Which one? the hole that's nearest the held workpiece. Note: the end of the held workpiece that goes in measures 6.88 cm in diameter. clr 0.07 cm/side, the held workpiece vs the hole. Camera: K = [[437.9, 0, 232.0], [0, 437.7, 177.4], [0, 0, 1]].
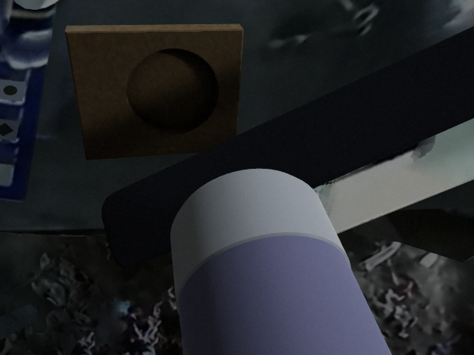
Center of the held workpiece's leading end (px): [245, 221]
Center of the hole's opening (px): [173, 94]
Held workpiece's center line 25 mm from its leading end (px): [257, 264]
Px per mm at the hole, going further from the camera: 1.2
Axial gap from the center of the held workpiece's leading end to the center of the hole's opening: 164.9 mm
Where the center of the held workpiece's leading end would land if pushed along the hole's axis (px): [193, 81]

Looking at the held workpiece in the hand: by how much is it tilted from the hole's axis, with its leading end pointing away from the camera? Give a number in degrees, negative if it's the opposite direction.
-5

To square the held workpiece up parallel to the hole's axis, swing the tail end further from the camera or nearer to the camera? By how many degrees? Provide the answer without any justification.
5 degrees nearer

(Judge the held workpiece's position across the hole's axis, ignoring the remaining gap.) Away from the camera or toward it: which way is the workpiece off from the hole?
toward

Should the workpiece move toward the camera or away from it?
away

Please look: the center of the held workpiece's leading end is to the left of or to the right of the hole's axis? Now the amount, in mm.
17.7 mm right

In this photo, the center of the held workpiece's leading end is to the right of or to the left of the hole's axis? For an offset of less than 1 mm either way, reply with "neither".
Right

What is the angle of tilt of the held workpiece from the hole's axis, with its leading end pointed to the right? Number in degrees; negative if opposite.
+3

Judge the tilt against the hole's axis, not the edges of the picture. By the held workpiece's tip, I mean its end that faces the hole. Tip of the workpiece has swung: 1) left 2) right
2
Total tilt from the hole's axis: 6 degrees
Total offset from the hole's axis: 18.4 mm
